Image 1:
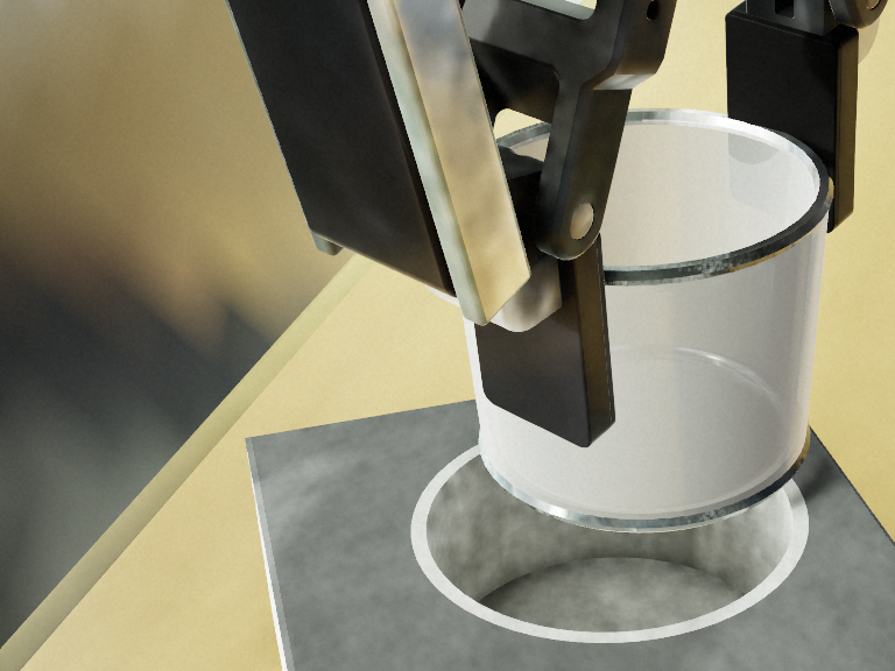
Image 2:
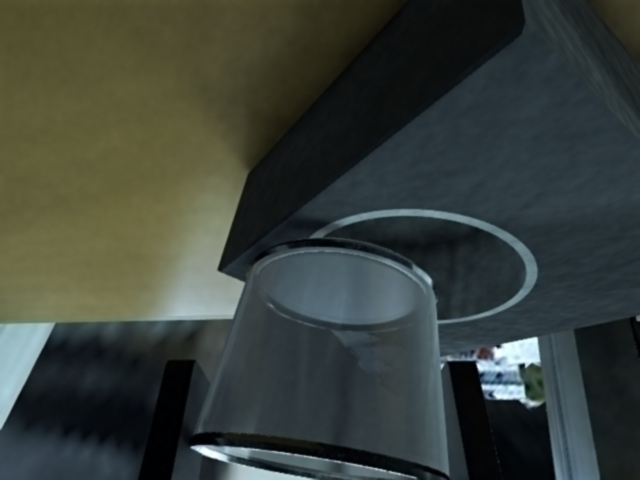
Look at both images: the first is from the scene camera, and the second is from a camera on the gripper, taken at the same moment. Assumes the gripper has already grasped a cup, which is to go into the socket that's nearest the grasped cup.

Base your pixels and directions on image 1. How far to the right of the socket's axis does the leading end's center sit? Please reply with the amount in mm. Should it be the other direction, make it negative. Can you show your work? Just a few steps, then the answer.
Leading end at (643, 445), socket at (607, 517)
Gap along the axis ≈ 0.9 mm
Pushed straight in, it lands at (643, 449)
Its miss has a component of 38.2 px to the right
Scale that way ≈ 5.83 px/mm
Offset = 38.2 / 5.83 = 6.6 mm
Answer: 6.6

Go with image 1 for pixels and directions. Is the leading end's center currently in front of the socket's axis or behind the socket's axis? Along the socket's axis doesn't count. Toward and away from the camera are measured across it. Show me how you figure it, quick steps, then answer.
Image 1: leading end at (643, 445), socket at (607, 517)
Image 2: leading end at (340, 284), socket at (410, 278)
Let g be the gap along the axis, d the offset away from image 1's camera, and s the offset to the right in image 1
s ≈ 6.6 mm
In image 1 it looks 12.4 mm out along the axis: 0.82 g + 0.57 d - 0.01 s = 12.4
In image 2 it looks -20.9 mm across the axis (right is positive): -0.86 d - 0.51 s = -20.9
Solving: g = 1.0 mm, d = 20.4 mm
Answer: behind

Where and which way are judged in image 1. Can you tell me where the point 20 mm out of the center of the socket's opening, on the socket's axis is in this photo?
(603, 415)

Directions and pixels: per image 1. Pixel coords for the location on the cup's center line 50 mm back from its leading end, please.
(635, 189)

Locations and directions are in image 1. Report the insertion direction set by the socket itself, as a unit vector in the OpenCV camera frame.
[0.08, 0.87, 0.48]

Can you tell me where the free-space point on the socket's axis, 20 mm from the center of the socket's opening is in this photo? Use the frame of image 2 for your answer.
(407, 345)

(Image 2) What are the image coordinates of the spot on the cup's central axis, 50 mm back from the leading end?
(317, 465)

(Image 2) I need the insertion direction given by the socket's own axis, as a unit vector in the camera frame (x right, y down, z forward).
[0.15, -0.83, 0.53]

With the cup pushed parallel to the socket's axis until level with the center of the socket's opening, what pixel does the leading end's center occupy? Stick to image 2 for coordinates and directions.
(341, 282)

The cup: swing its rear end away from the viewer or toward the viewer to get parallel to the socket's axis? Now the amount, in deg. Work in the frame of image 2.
0°
